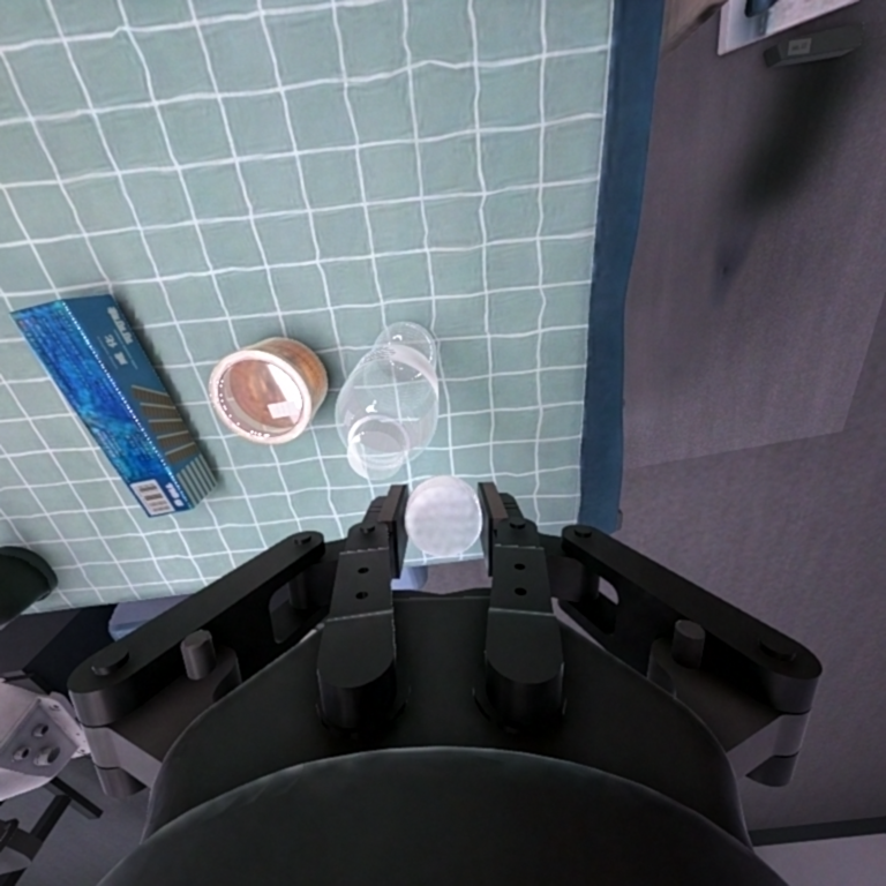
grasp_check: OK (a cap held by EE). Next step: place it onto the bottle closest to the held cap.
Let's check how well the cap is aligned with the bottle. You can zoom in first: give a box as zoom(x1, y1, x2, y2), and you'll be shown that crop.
zoom(270, 340, 610, 680)
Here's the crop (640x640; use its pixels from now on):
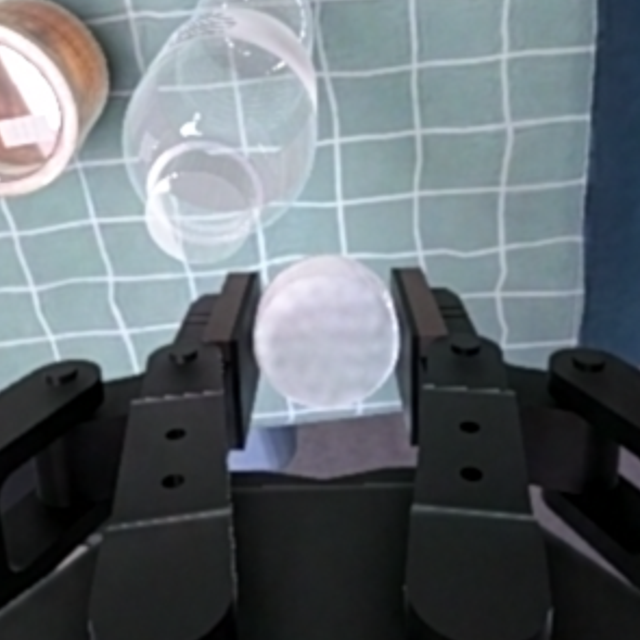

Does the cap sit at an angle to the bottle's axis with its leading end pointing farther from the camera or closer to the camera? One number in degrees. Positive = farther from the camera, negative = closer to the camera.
13

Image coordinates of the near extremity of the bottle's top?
(201, 171)

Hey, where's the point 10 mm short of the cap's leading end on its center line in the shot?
(326, 337)

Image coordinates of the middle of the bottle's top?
(197, 219)

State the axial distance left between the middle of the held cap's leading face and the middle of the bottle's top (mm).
26 mm

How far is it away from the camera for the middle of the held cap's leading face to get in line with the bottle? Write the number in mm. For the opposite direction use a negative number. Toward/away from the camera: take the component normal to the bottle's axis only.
-7

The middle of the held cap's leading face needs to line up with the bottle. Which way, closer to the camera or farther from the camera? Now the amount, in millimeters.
Closer, 7 mm

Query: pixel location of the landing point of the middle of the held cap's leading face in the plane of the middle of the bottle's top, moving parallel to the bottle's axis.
(323, 256)

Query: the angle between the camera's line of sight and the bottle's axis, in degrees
30 deg

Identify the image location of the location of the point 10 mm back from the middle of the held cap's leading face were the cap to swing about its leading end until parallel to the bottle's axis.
(326, 346)

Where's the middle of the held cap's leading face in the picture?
(325, 318)

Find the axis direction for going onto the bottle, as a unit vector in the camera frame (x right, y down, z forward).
[-0.02, -0.45, 0.89]

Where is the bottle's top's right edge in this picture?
(250, 225)
